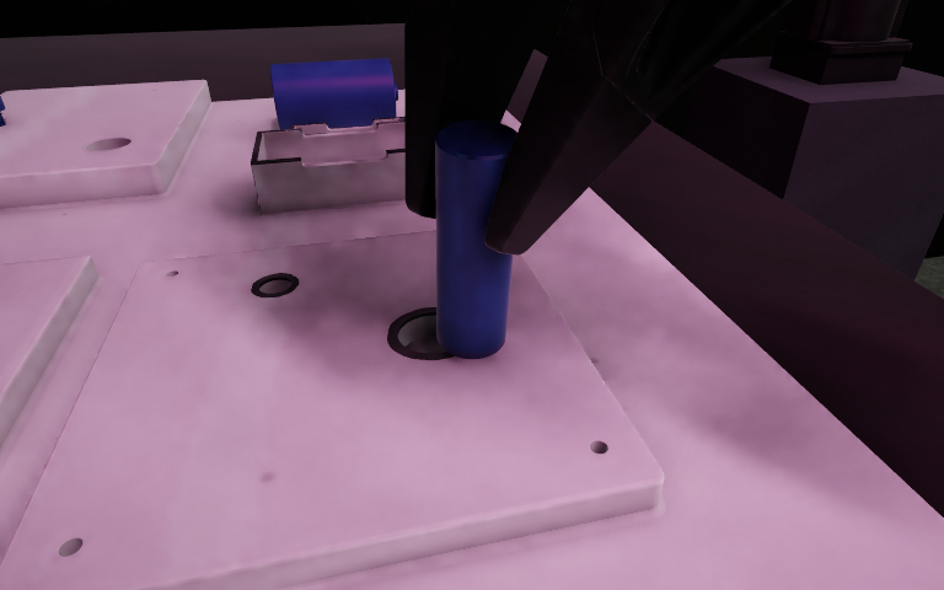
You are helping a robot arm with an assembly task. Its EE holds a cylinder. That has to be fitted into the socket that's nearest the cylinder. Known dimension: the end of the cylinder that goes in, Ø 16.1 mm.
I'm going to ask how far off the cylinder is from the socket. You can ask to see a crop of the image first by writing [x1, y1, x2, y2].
[250, 70, 700, 520]
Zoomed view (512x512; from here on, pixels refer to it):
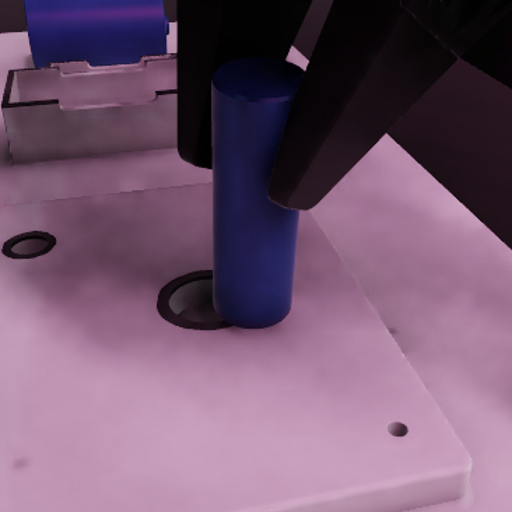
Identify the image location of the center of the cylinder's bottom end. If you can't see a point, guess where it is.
(252, 302)
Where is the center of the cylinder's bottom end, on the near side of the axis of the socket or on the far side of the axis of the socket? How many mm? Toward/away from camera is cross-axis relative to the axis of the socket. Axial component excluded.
near side, 5 mm
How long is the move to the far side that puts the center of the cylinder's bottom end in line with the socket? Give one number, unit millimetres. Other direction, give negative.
5
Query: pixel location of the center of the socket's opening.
(209, 297)
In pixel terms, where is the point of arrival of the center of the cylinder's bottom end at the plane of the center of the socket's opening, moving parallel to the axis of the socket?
(252, 309)
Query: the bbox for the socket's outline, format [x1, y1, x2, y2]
[168, 275, 249, 322]
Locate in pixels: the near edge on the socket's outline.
(208, 322)
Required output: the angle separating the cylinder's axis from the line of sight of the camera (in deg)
46.4°
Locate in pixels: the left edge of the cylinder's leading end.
(213, 303)
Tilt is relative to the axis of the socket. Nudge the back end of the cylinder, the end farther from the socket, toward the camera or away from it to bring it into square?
Away from it
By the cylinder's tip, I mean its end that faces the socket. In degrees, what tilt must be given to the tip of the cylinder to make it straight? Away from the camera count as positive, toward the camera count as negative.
-8.1°
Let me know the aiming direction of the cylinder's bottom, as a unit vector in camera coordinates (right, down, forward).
[-0.03, 0.77, 0.64]
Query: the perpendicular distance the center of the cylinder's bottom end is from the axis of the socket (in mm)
10 mm
